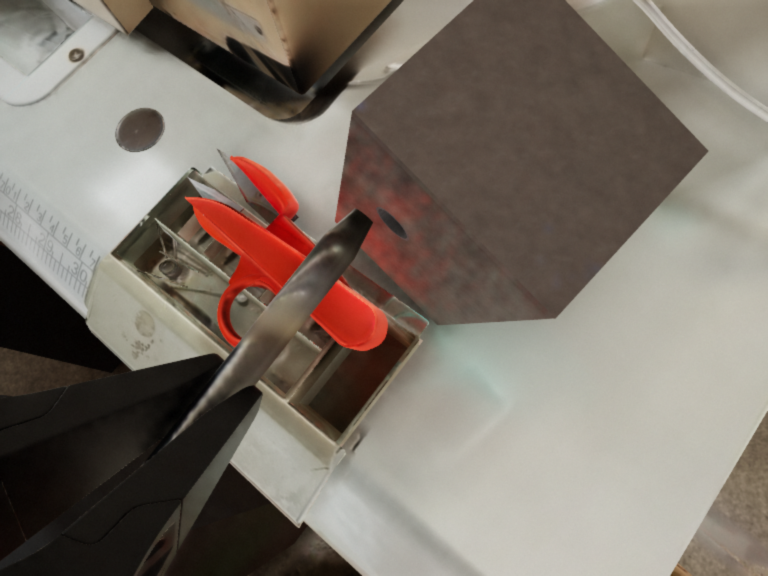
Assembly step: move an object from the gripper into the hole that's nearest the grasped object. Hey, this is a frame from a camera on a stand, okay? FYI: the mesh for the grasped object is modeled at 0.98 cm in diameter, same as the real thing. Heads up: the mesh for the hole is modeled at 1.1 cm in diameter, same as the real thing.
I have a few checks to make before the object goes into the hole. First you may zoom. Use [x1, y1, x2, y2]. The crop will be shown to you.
[240, 110, 470, 340]
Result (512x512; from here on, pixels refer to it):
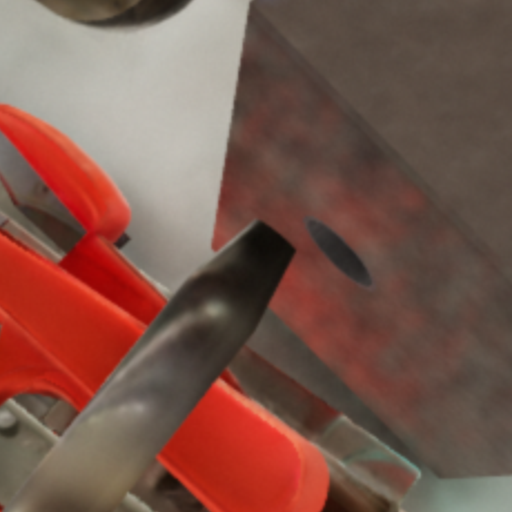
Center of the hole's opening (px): (339, 253)
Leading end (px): (275, 235)
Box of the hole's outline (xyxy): [307, 220, 371, 286]
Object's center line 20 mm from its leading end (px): (169, 370)
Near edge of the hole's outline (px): (348, 246)
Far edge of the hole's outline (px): (330, 260)
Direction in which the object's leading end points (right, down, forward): [0.61, -0.79, 0.05]
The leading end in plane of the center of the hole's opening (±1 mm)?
No
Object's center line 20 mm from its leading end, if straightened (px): (151, 354)
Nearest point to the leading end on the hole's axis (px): (306, 286)
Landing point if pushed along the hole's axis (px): (311, 201)
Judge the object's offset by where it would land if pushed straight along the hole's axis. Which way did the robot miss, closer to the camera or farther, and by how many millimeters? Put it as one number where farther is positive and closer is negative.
-7.2 mm
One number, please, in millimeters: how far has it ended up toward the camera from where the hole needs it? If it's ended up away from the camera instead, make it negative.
+7.2 mm
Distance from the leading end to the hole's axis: 9.9 mm
